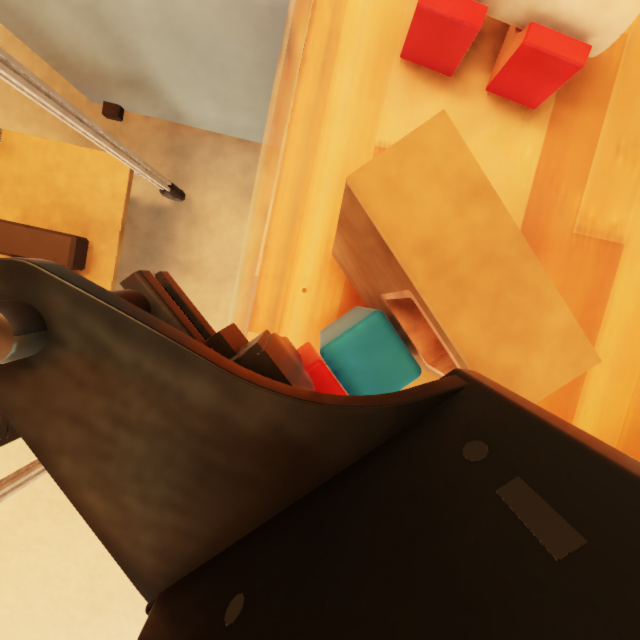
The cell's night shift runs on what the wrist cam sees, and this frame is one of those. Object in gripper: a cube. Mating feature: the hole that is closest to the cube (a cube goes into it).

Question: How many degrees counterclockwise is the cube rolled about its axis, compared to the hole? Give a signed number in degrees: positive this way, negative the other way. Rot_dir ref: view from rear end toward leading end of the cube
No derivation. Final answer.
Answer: -7
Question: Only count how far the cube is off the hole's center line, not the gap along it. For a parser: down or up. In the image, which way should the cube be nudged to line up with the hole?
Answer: down
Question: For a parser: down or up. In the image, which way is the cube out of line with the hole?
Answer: up
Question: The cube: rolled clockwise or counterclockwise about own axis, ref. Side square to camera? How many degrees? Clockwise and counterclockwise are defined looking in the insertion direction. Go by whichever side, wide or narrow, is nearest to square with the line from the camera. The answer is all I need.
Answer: 22° clockwise
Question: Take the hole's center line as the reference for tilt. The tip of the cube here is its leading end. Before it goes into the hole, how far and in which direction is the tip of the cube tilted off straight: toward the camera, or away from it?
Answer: 5° away from the camera
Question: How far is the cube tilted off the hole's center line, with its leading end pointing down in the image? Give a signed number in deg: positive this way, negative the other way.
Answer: -4
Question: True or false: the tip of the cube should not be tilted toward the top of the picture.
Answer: True
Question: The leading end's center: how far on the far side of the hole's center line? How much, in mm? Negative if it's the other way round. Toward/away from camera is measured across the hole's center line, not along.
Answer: 0.1
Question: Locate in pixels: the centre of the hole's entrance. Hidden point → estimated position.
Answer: x=420, y=337
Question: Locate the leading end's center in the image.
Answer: x=338, y=382
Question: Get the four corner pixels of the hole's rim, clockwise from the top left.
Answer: x=384, y=299, x=411, y=297, x=472, y=390, x=426, y=364
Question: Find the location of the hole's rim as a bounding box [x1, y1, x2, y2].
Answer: [384, 297, 472, 390]
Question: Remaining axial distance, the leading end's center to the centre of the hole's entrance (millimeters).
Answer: 29.6 mm
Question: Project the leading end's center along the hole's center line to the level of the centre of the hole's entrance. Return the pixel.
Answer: x=416, y=330
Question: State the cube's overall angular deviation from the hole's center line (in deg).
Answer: 6
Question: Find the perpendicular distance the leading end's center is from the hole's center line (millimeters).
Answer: 2.4
